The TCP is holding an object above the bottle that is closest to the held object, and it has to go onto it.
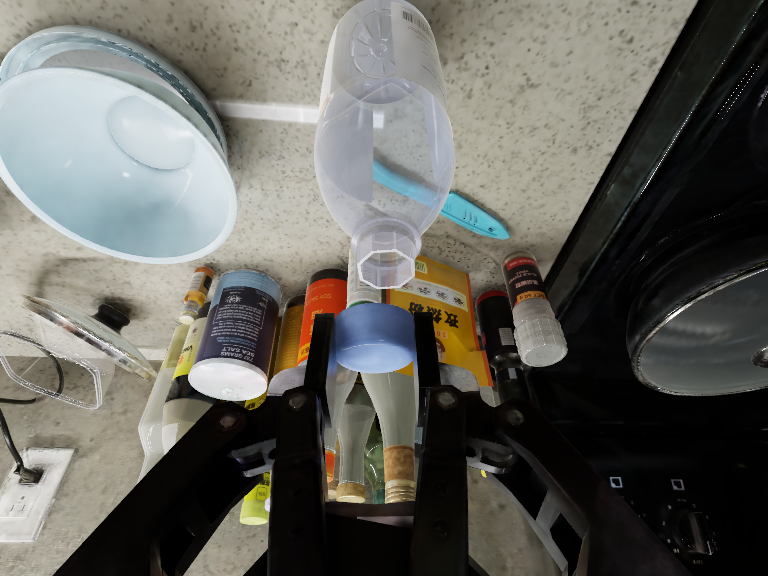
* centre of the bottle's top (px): x=386, y=270
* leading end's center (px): x=374, y=323
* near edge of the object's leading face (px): x=373, y=302
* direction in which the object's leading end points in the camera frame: [-0.01, -0.84, 0.55]
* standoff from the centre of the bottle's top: 29.0 mm
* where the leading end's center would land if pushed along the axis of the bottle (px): x=374, y=269

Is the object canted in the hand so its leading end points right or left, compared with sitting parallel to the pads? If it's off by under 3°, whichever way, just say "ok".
ok

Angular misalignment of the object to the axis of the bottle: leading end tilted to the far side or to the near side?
near side
